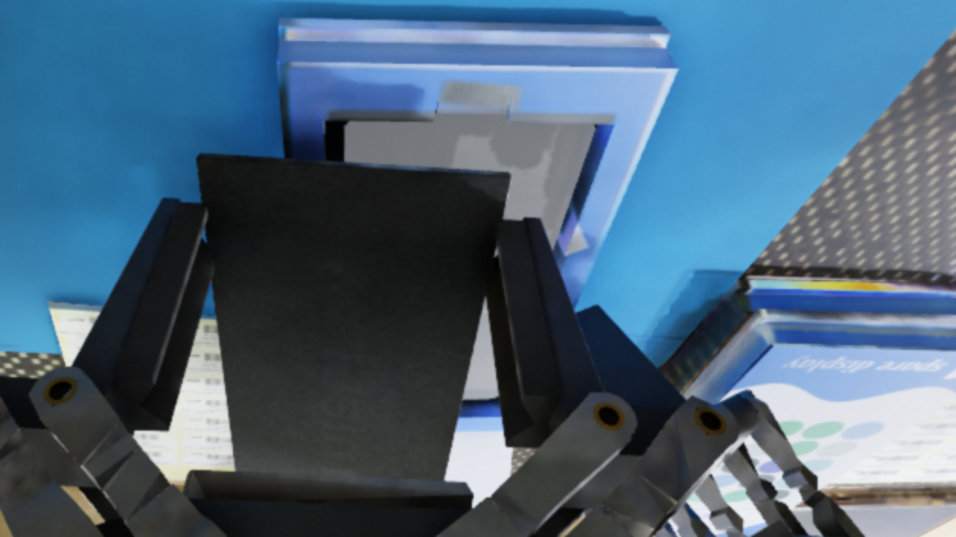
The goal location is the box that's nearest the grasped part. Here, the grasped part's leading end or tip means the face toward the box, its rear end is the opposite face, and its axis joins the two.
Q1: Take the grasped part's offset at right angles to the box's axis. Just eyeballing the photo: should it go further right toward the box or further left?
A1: It should go further right.
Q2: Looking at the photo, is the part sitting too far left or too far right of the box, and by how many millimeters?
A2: Too far left, 33.9 mm
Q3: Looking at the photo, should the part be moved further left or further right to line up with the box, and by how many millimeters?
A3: Further right, 33.9 mm
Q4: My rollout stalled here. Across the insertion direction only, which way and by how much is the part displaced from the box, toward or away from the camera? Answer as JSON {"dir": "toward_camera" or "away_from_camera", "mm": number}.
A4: {"dir": "toward_camera", "mm": 3.4}
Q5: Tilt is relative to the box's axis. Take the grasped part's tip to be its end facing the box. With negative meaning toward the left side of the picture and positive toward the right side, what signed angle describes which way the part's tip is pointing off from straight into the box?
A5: +3°
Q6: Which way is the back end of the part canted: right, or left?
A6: It's canted left.
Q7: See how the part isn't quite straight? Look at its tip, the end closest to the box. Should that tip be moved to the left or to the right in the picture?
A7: Left
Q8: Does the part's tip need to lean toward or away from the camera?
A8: It needs to lean toward the camera.
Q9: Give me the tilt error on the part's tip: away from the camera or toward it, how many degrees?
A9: Away from the camera, 9°
